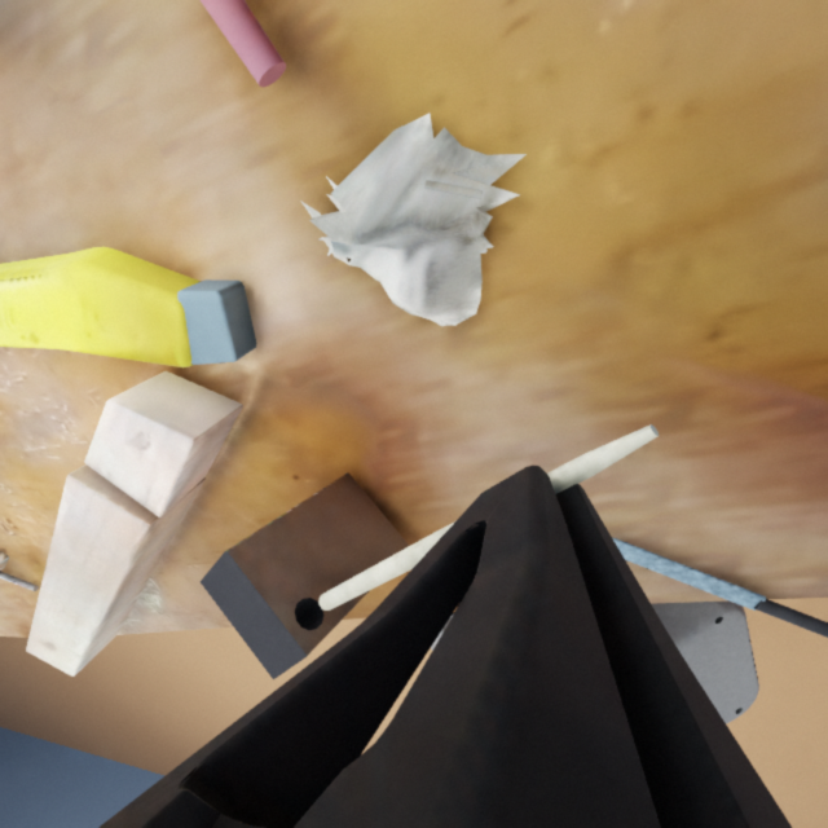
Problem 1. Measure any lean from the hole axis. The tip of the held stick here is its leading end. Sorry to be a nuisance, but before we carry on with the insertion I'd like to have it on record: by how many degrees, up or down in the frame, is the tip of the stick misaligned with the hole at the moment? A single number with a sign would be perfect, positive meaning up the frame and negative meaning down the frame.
+6°
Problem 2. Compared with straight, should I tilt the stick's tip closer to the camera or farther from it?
Closer to the camera.
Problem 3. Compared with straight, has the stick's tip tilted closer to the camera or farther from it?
Farther from the camera.
